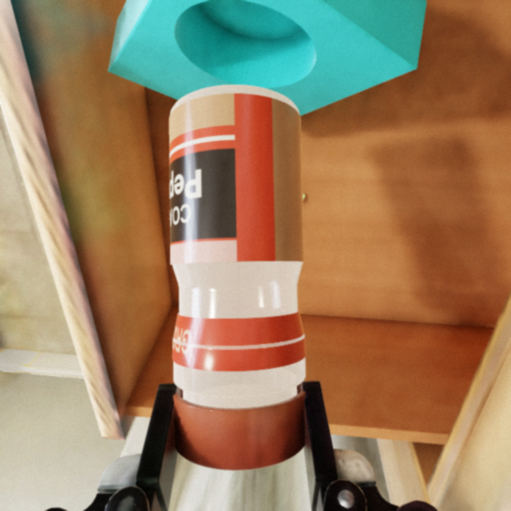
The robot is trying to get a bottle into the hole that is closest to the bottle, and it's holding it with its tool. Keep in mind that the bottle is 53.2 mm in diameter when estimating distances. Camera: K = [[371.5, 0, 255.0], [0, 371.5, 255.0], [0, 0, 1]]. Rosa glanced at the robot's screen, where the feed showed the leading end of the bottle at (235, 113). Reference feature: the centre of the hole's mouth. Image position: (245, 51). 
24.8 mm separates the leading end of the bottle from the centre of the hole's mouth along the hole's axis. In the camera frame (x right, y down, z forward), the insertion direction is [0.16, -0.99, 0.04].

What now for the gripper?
Swing the bottle's back end 10° to the left, pivoting on its leading end. Shift the bottle 2 mm nearer to the camera. Then slide it straight in.
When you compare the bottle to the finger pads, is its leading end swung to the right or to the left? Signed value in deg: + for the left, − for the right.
0
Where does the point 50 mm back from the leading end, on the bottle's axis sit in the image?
(237, 234)
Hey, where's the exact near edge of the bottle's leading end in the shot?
(240, 81)
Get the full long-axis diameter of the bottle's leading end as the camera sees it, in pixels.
125 px
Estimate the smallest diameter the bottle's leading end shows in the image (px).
54 px
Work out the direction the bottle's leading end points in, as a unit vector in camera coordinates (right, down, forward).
[-0.02, -1.00, 0.05]
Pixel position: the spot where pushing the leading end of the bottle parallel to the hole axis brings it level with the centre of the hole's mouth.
(245, 55)
